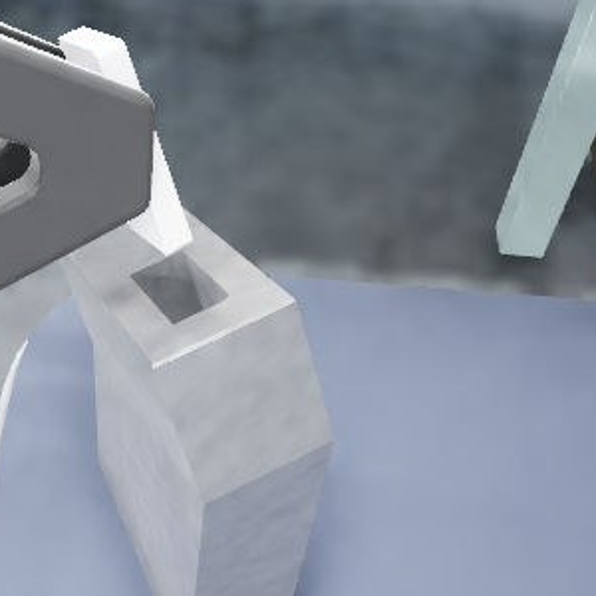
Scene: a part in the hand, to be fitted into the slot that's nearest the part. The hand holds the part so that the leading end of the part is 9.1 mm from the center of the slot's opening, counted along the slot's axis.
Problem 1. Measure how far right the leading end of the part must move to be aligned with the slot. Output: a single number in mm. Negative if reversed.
-0.1

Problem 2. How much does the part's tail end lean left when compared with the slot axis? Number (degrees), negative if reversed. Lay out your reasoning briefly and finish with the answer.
Leading end at (161, 235)
20 mm back along its center line: (111, 98)
If it were straight, that would be at (113, 97)
The difference has a component of 2.5 px left
At about 8.0 px/mm, that's 2.5 / 8.0 = 0.3 mm
Its tail end leans asin(0.3 / 20) = 1° that way, so its leading end points right
Answer: 1

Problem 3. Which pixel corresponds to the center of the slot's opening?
(177, 285)

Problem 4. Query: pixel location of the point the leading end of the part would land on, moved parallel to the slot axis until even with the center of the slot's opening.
(180, 291)

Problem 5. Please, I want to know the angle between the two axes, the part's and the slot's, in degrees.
1 degree
